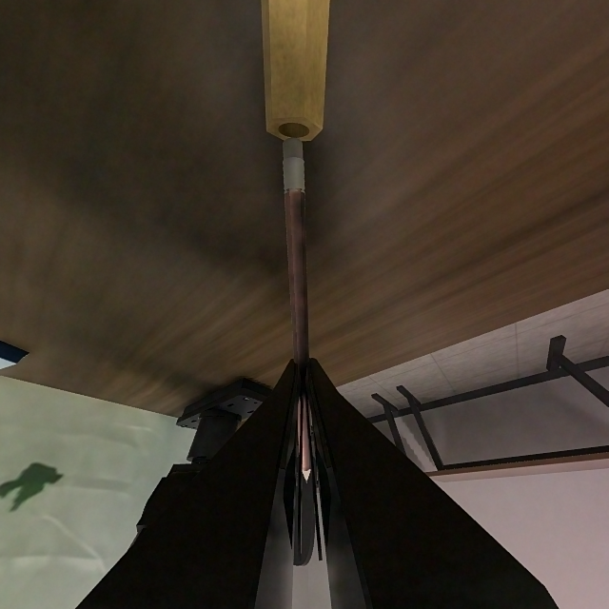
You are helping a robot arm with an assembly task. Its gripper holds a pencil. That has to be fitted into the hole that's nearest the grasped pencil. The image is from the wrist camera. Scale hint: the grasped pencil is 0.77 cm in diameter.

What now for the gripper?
Swing the pencil's tail end 3° to the left and 5° away from the viewer, pivoting on its leading end. Move the pencil 3.0 mm away from the viewer. Then push it straight in.
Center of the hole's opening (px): [293, 130]
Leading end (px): [292, 141]
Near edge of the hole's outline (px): [294, 122]
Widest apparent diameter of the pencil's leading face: 20 px
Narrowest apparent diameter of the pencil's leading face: 11 px
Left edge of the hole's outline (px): [278, 129]
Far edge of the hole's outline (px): [293, 137]
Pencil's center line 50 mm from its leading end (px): [298, 283]
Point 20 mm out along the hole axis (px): [293, 196]
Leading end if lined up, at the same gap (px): [293, 145]
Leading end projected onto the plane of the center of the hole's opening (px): [292, 126]
